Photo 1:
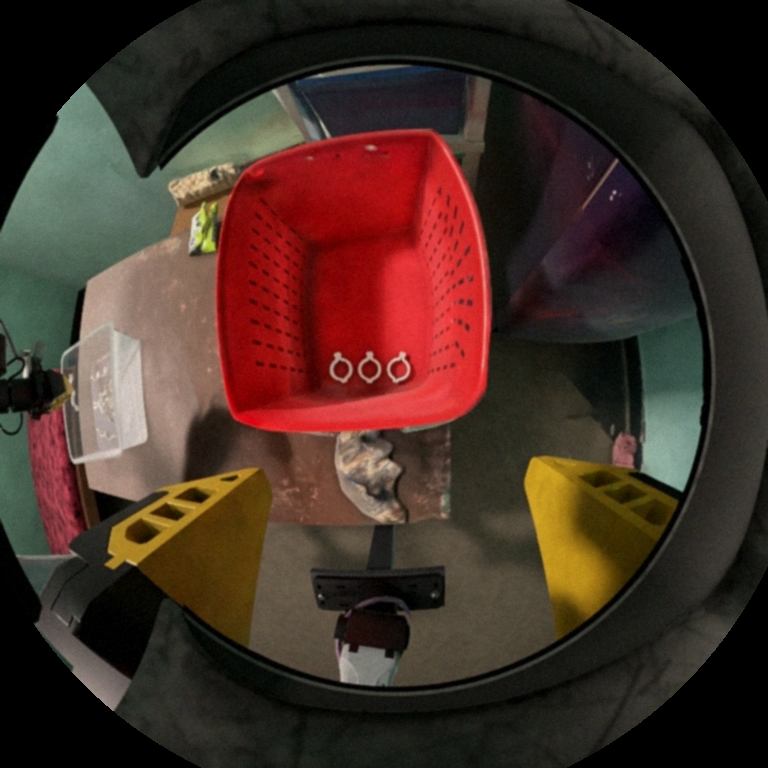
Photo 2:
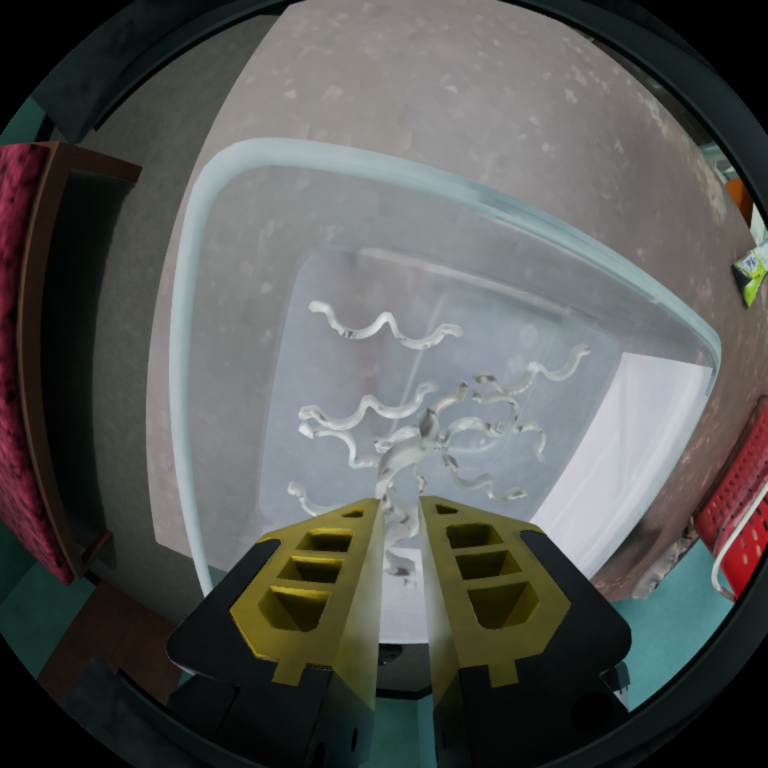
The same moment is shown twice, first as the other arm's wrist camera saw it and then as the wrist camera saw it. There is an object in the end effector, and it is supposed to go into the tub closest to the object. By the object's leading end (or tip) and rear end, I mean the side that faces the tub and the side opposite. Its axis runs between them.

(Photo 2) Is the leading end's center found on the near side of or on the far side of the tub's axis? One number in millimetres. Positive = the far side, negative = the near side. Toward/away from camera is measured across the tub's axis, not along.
-31.7

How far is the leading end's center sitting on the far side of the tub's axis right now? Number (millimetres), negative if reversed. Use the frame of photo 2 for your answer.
-31.7

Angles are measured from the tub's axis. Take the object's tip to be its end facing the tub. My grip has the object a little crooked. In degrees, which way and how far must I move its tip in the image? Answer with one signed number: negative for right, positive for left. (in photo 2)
4°

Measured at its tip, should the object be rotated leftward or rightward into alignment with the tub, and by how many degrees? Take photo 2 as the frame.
Leftward, 4°
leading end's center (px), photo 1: (74, 393)
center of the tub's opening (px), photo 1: (84, 397)
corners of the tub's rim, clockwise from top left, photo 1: (62, 357), (110, 322), (122, 451), (72, 460)
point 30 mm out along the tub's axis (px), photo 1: (72, 397)
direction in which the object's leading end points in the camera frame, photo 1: [0.10, -0.02, 0.99]
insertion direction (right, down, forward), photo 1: [0.05, 0.03, 1.00]
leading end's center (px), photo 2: (400, 511)
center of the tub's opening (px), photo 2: (472, 534)
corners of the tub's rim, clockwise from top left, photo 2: (211, 157), (723, 352), (540, 625), (220, 611)
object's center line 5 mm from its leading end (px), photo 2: (400, 522)
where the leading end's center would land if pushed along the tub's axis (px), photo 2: (398, 497)
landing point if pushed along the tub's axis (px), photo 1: (76, 393)
